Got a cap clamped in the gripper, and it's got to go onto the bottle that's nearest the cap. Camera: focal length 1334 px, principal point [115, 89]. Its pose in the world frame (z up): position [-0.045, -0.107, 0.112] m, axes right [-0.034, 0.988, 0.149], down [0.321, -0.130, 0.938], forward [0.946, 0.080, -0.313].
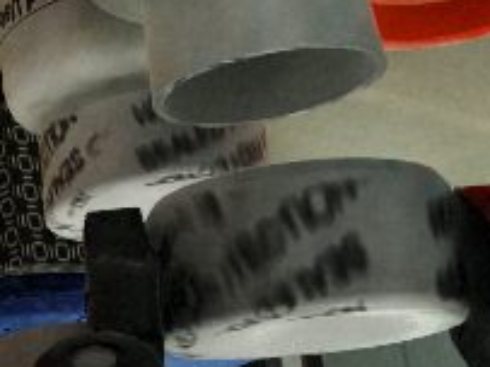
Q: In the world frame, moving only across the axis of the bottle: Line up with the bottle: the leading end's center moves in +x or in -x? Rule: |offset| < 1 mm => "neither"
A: neither
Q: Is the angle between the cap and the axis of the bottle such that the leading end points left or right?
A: right
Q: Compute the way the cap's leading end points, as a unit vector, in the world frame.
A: [0.00, 0.07, -1.00]
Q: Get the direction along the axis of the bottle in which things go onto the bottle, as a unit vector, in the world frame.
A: [0.00, 0.00, -1.00]
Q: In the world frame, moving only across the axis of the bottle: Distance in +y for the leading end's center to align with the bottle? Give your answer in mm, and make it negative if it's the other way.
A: -0.5
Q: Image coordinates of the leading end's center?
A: [295, 196]
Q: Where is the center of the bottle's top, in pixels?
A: [269, 89]
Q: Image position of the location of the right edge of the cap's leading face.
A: [448, 177]
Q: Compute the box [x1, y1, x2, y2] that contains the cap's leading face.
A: [146, 154, 447, 230]
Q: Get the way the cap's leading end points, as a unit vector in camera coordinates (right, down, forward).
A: [-0.08, -0.95, 0.31]
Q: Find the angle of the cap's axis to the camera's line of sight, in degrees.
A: 77.1°
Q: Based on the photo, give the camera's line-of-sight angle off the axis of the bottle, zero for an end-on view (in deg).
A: 72.9°
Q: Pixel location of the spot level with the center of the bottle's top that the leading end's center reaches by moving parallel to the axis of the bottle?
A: [273, 87]
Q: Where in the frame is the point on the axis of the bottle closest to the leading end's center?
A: [291, 197]
